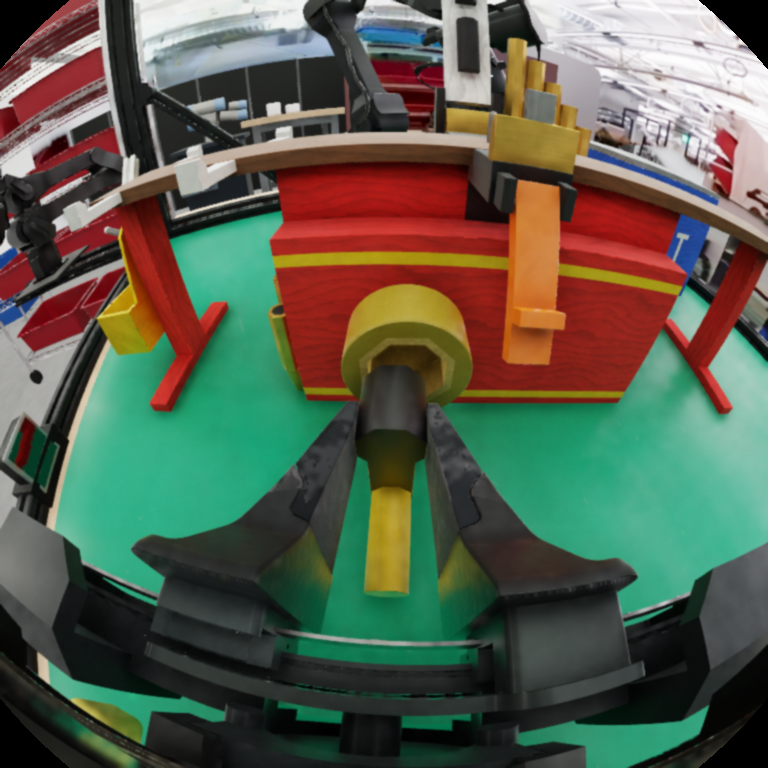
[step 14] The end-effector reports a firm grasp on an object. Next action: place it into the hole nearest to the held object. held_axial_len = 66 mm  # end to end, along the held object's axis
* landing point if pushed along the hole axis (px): (394, 381)

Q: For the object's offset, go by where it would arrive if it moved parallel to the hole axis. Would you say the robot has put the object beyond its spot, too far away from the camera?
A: Yes

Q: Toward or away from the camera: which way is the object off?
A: Away from the camera
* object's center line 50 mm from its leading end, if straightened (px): (389, 520)
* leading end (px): (394, 386)
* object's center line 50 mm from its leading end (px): (387, 519)

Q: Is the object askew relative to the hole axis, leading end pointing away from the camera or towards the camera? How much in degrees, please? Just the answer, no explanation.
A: 0 degrees
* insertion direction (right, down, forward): [0.04, -0.73, 0.69]
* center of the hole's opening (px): (406, 374)

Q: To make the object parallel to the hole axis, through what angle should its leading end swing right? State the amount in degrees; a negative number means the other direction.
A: -1
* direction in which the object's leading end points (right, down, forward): [0.05, -0.72, 0.69]
